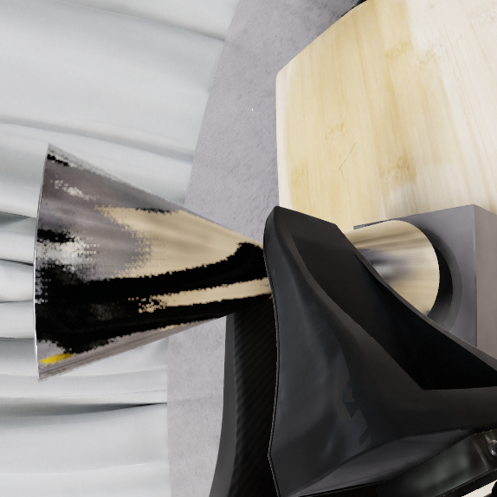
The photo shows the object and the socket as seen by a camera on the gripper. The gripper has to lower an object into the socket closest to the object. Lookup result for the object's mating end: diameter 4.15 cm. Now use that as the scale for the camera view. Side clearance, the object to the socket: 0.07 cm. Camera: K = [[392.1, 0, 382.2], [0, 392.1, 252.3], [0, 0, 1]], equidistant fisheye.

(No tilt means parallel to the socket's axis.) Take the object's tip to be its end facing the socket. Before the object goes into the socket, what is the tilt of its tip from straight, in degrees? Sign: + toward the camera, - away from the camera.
-2°
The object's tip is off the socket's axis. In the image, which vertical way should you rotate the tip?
Down
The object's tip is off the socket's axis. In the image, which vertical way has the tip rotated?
Up
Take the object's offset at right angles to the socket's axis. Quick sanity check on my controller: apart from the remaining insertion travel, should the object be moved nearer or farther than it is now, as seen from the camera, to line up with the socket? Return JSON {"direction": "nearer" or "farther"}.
{"direction": "farther"}
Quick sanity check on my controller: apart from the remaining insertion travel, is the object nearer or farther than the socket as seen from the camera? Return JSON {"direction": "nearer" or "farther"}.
{"direction": "nearer"}
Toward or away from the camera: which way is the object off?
Toward the camera
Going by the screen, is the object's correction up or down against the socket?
The correction is down on the screen.
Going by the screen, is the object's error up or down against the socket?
The error is up on the screen.
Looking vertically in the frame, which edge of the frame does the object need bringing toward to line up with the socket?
The bottom edge
